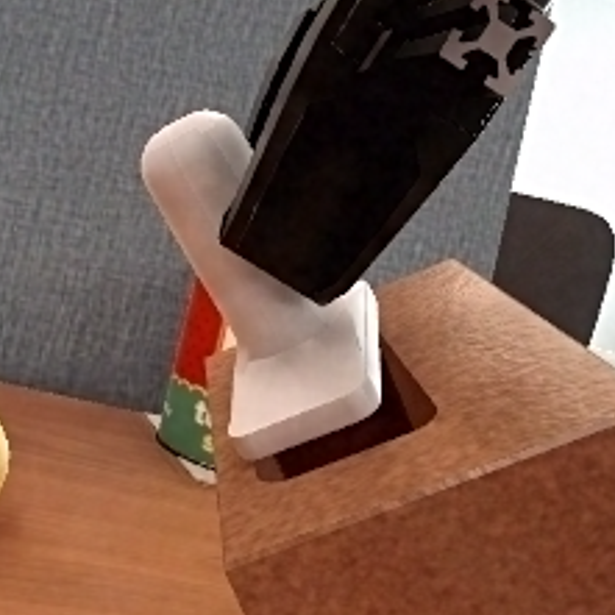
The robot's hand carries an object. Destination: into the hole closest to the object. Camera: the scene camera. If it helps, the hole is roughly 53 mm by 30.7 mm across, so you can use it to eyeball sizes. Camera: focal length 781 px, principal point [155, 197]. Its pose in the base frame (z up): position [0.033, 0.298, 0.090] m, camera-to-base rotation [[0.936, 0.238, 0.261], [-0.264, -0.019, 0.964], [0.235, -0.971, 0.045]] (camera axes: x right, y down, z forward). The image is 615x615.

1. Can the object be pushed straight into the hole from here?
Not yet. Tilt the object's tail end 7° to the right, pivoting on its leading end. Twist it 14° anticlockwise, as seen from its tail end. Then push it straight in.
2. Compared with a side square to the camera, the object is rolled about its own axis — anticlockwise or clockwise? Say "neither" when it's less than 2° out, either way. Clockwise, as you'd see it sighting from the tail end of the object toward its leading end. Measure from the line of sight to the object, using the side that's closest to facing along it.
clockwise
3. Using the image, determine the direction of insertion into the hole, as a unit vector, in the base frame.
[0.63, 0.01, -0.78]
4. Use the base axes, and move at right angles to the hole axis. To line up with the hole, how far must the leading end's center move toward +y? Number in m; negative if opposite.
-0.0005
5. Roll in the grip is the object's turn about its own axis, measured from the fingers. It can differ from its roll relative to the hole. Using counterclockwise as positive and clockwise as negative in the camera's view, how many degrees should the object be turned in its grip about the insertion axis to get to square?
+16°
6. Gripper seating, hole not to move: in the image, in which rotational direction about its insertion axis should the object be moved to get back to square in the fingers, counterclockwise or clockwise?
Counterclockwise
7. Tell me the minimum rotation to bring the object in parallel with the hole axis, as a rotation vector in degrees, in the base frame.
[2, 6, 2]
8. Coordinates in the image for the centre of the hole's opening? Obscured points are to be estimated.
[320, 386]
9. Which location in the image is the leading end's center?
[316, 372]
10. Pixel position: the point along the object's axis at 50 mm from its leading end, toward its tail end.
[183, 141]
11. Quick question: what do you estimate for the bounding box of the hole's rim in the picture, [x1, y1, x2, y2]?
[234, 312, 446, 491]
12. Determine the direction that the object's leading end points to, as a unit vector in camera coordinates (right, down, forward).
[0.50, 0.86, 0.11]
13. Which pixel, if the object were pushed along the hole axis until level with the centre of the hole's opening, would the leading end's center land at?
[322, 384]
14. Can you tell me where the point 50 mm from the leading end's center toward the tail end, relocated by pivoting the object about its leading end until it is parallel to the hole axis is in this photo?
[213, 126]
